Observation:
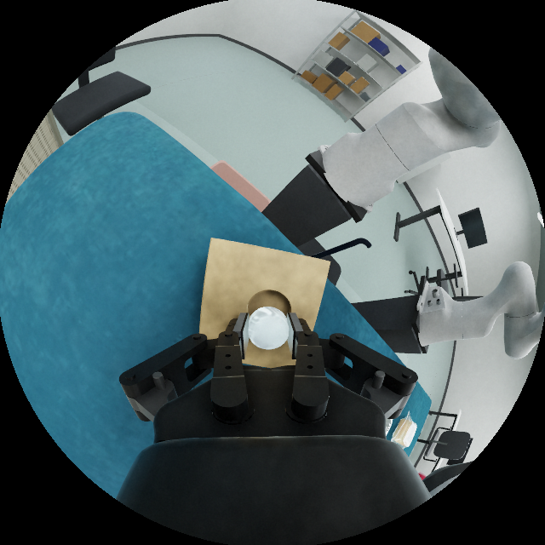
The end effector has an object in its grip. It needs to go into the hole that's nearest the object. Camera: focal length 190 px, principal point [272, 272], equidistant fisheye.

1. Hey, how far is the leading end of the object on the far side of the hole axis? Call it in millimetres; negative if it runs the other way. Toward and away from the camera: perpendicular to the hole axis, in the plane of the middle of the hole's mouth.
10.4

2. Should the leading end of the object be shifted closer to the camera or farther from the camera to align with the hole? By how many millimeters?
Closer, 10.4 mm
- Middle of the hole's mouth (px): [269, 311]
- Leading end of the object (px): [268, 324]
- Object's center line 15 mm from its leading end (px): [268, 332]
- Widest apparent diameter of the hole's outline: 45 px
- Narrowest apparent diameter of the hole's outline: 42 px
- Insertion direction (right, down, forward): [-0.02, -0.14, 0.99]
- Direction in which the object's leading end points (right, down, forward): [-0.02, -0.14, 0.99]
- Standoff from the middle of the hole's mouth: 3.2 mm
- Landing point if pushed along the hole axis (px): [268, 322]
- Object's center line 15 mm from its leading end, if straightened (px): [268, 332]
